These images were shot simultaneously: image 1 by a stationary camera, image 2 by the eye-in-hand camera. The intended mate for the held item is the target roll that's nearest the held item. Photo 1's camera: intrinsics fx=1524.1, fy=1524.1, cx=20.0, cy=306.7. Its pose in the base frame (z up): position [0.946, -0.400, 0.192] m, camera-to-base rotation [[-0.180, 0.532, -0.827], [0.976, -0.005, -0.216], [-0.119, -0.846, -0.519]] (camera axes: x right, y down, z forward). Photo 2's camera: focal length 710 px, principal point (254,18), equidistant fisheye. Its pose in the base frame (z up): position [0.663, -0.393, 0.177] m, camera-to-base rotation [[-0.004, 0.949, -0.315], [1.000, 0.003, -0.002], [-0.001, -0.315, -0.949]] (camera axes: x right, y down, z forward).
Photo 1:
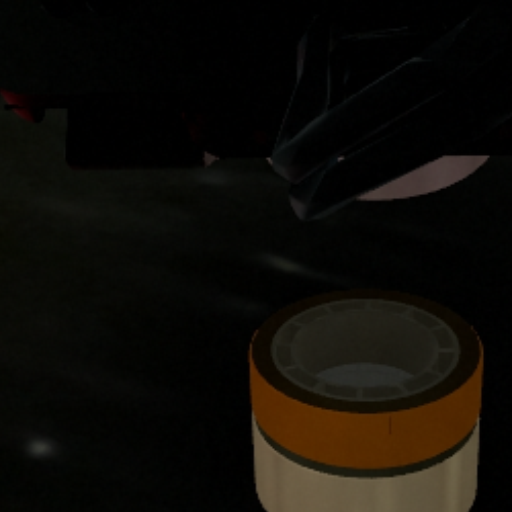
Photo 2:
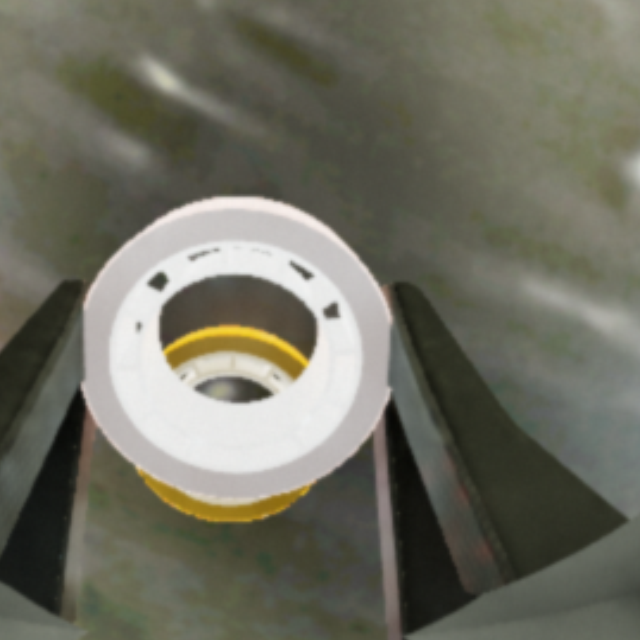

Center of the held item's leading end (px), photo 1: (376,132)
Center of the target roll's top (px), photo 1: (364,347)
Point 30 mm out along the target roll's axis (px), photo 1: (364,206)
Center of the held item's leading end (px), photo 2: (238,330)
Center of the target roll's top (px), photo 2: (228,430)
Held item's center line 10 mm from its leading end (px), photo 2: (236,348)
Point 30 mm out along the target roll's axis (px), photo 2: (222,475)
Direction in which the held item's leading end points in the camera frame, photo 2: [0.00, 0.18, 0.98]
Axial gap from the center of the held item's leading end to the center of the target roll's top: 32.0 mm
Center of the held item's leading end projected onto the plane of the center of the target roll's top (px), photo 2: (241,312)
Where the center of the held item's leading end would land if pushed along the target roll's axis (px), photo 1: (376,276)
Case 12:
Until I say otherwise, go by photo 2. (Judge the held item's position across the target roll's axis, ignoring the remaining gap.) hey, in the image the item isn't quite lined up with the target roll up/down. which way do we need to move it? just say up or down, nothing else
down
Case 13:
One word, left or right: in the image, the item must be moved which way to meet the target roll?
left
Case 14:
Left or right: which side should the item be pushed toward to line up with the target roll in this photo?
left
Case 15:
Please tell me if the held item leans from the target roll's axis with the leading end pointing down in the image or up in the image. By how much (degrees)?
8° up
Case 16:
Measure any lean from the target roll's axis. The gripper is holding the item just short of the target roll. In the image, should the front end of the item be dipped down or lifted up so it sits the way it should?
down
